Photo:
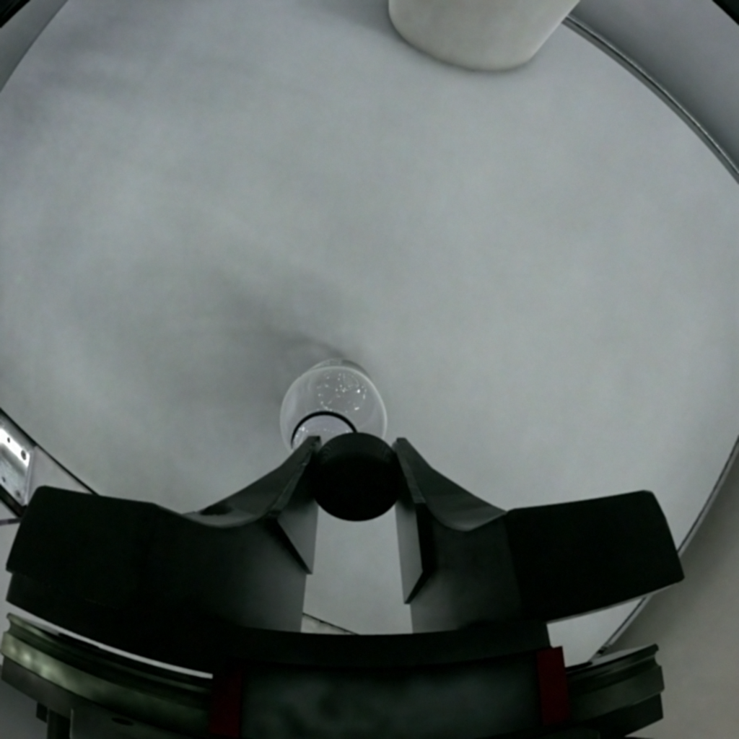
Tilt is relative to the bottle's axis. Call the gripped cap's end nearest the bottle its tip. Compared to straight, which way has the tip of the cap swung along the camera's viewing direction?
Toward the camera
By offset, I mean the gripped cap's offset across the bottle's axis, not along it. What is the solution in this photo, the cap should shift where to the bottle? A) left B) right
A
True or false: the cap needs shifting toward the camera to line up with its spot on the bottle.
False
